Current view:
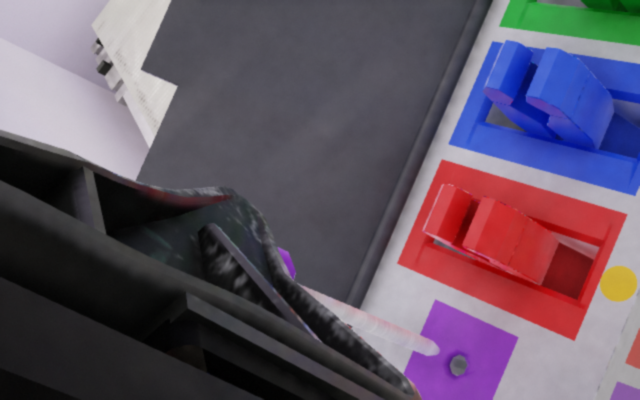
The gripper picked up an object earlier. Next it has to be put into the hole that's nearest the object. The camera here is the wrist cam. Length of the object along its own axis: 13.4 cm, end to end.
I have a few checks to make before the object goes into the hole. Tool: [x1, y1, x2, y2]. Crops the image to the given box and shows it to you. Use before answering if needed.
[350, 250, 500, 400]
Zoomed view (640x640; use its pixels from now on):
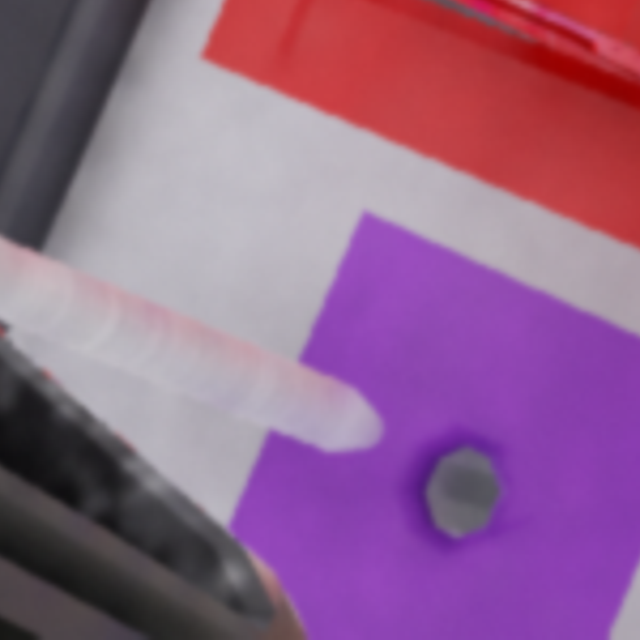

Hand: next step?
Tilt the object's back end 3.7° down in the image and 8.5° toward the camera, pivoting on its leading end. Shift the object 3 mm down in the image and 2 mm away from the camera. Then push it straight in.

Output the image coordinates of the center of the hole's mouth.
[448, 488]

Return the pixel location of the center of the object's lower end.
[369, 430]

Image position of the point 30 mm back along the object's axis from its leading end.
[104, 321]

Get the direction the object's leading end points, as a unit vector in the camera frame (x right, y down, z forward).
[0.70, 0.37, 0.61]

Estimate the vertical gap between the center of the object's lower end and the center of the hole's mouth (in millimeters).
17 mm

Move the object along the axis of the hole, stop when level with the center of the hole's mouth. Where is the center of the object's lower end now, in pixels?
[479, 464]
